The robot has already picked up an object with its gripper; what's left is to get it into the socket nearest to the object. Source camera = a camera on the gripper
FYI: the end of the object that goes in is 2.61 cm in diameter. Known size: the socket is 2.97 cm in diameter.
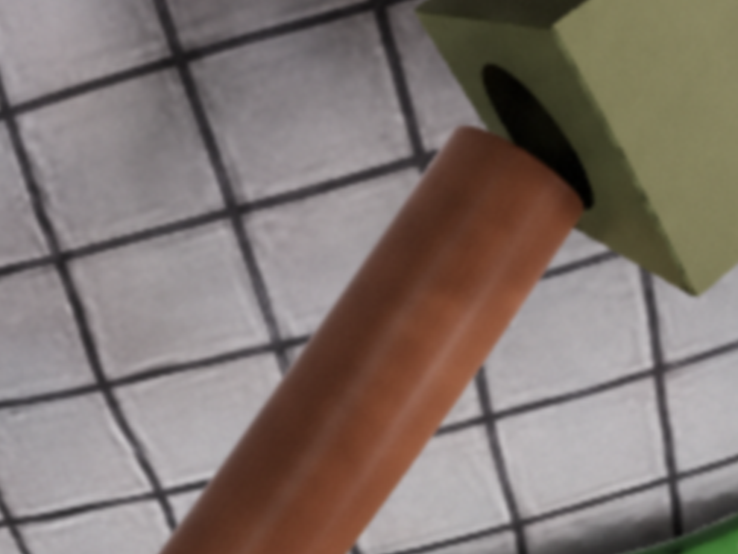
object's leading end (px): (521, 165)
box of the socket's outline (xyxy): [481, 63, 593, 209]
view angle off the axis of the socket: 75 degrees
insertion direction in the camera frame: [0.81, -0.58, 0.06]
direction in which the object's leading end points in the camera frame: [0.57, -0.82, 0.07]
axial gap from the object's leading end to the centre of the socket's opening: 4.3 mm
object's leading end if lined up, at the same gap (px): (516, 152)
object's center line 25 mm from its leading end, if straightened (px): (402, 253)
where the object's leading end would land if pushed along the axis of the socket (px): (541, 150)

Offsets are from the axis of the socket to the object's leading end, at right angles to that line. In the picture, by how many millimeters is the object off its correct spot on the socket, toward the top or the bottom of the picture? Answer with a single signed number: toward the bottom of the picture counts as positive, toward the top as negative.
+2.3 mm

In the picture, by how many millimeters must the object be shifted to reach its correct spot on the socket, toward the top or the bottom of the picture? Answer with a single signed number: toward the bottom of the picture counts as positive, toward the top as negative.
-2.3 mm

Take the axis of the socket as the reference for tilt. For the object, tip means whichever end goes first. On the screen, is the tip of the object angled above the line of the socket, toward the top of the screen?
Yes

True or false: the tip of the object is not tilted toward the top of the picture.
False
